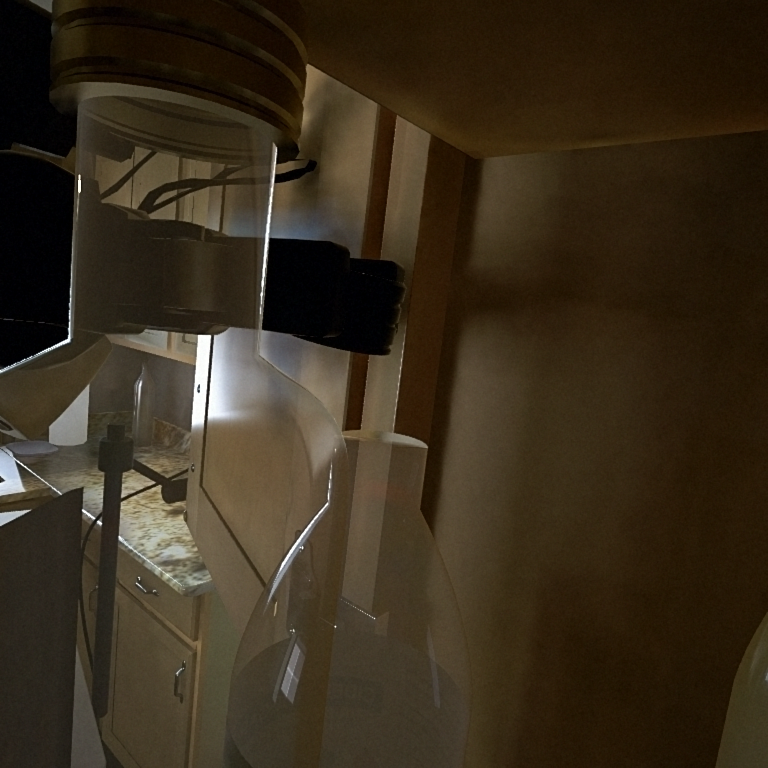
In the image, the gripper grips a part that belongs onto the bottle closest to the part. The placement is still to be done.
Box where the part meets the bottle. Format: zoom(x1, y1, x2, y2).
zoom(190, 240, 500, 550)
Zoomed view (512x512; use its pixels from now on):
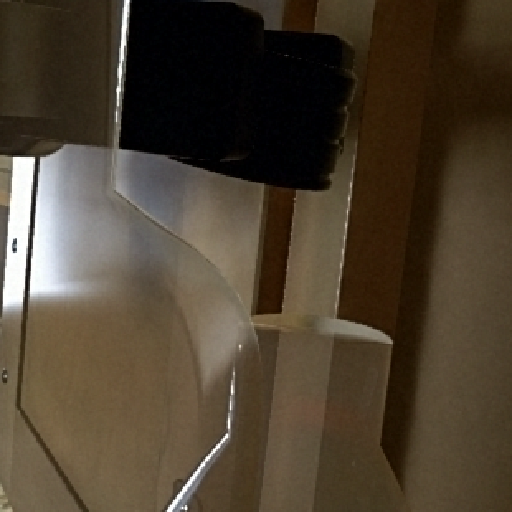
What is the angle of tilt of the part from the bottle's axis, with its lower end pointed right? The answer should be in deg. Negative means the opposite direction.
-7
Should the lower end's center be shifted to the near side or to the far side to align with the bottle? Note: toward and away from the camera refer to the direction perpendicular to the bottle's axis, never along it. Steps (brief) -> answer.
Lower end at (241, 166), bottle at (315, 332)
Gap along the axis ≈ 24.8 mm
Pushed straight on, it lands at (225, 316)
Its miss has a component of 6.5 px to the far side
Scale that way ≈ 1.41 px/mm
Offset = 6.5 / 1.41 = 4.6 mm
=> Near side
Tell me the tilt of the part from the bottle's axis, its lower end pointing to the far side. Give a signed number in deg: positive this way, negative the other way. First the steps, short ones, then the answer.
If it were straight, the part would be seen about 87° from end-on
It's seen about 82° from end-on
Its upper end leans 87 - 82 = 5° to the near side, so its lower end points to the far side
=> 5
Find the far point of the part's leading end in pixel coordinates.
(247, 156)
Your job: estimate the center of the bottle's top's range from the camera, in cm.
14.5 cm
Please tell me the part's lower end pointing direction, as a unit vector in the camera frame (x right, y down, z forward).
[-0.24, 0.95, 0.19]
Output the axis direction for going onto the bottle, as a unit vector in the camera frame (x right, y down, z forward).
[-0.11, 0.99, 0.13]
